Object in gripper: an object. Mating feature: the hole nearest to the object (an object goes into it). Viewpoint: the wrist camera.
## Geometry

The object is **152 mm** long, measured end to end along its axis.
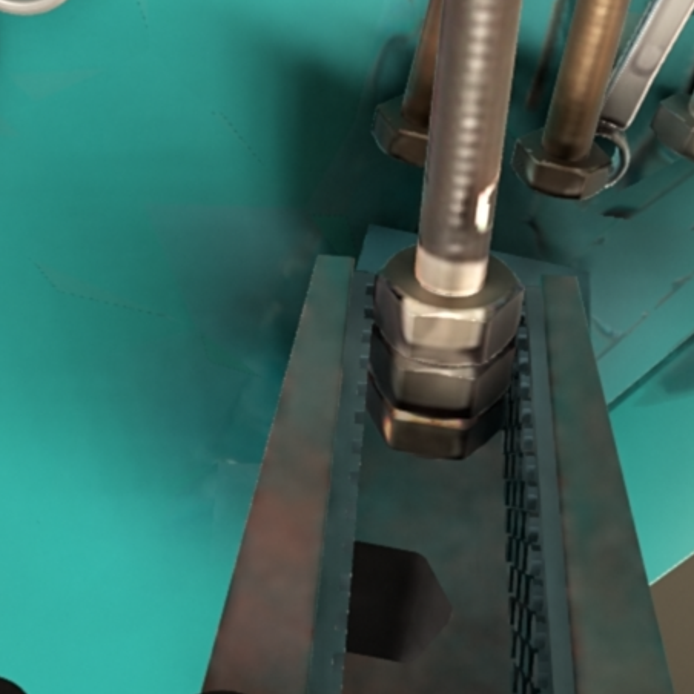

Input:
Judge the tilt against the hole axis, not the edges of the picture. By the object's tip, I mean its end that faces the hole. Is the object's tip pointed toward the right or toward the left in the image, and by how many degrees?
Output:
Toward the right, 6°
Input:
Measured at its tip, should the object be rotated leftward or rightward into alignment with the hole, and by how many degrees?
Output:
Leftward, 6°
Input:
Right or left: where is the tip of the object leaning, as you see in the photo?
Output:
right
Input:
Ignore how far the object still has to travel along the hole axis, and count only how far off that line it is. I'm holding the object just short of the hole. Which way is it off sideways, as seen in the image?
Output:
Right.
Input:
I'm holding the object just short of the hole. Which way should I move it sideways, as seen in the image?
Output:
Left.
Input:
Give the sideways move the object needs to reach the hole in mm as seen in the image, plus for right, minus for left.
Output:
-1.4 mm
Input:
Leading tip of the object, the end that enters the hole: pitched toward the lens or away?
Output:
Toward the lens
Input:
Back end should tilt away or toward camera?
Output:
toward
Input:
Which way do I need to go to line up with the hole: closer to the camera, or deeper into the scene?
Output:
Closer to the camera.
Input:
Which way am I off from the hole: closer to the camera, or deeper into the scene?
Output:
Deeper into the scene.
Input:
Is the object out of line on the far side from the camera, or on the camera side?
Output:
On the far side from the camera, 10.6 mm.
